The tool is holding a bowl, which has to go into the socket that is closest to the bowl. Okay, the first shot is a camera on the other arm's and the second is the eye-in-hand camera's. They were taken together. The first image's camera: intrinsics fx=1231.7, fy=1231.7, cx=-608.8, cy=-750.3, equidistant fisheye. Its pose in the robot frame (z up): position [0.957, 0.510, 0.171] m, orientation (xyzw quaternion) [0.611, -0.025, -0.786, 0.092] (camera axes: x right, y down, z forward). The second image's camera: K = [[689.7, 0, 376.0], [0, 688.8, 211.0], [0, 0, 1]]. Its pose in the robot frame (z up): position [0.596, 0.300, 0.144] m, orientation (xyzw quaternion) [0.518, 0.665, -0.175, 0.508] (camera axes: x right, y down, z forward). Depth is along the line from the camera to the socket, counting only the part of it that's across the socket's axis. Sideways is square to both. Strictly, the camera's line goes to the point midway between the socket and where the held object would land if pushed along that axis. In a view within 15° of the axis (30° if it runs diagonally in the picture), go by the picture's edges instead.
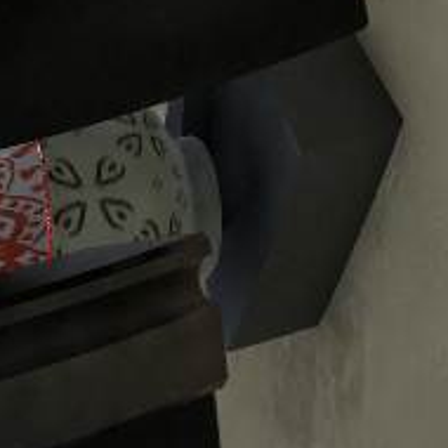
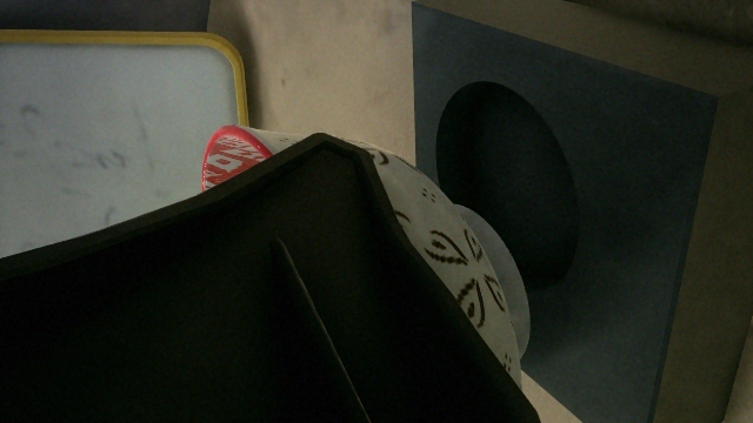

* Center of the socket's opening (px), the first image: x=209, y=152
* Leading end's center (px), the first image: x=199, y=207
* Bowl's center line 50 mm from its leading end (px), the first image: x=42, y=241
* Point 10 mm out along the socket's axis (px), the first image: x=180, y=159
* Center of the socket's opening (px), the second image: x=498, y=189
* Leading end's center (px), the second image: x=474, y=284
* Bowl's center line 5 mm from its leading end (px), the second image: x=460, y=290
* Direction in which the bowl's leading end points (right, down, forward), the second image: [0.86, -0.28, 0.42]
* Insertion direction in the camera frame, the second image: [0.86, -0.29, 0.42]
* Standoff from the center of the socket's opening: 11.0 mm
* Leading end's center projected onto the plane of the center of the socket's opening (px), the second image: x=504, y=271
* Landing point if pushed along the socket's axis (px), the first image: x=232, y=198
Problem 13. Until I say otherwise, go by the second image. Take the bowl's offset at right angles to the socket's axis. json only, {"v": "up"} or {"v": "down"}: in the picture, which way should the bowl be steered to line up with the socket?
{"v": "up"}
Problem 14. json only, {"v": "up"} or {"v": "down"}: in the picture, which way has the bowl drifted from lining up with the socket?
{"v": "down"}
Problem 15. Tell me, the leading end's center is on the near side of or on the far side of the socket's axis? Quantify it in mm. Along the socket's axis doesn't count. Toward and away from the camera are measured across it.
Far side, 12.7 mm
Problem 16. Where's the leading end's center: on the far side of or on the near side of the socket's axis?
Far side
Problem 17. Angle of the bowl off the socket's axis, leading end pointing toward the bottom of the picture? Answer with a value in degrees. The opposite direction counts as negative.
+0.7
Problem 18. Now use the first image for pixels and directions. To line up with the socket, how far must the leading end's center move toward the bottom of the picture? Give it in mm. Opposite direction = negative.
-17.6
